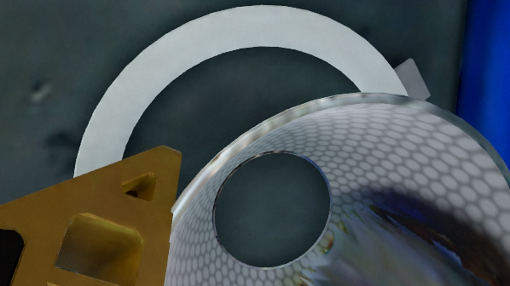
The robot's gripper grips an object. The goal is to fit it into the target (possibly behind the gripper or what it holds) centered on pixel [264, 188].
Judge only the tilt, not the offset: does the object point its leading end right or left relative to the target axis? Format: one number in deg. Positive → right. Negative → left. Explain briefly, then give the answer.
Leading end at (274, 211)
30 mm back along its center line: (321, 265)
If it were straight, that would be at (321, 262)
The difference has a component of 0.7 px left
At about 4.74 px/mm, that's 0.7 / 4.74 = 0.1 mm
Its rear end leans asin(0.1 / 30) = 0° that way
Answer: 0

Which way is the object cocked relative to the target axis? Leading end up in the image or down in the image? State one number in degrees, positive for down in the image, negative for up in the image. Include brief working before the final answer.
Leading end at (274, 211)
30 mm back along its center line: (321, 265)
If it were straight, that would be at (321, 262)
The difference has a component of 2.3 px down in the image
At about 4.68 px/mm, that's 2.3 / 4.68 = 0.5 mm
Its rear end leans asin(0.5 / 30) = 1° that way, so its leading end points up in the image
Answer: -1

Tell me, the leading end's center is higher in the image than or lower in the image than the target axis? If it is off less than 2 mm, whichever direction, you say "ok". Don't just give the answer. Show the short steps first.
Leading end at (274, 211), target at (264, 188)
Gap along the axis ≈ 6.1 mm
Pushed straight in, it lands at (266, 202)
Its miss has a component of 14.0 px down in the image
Scale that way ≈ 3.84 px/mm
Offset = 14.0 / 3.84 = 3.6 mm
Answer: lower

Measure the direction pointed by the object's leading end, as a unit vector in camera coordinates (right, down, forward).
[-0.34, -0.21, 0.92]

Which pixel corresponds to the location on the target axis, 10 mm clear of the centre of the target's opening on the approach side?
(277, 202)
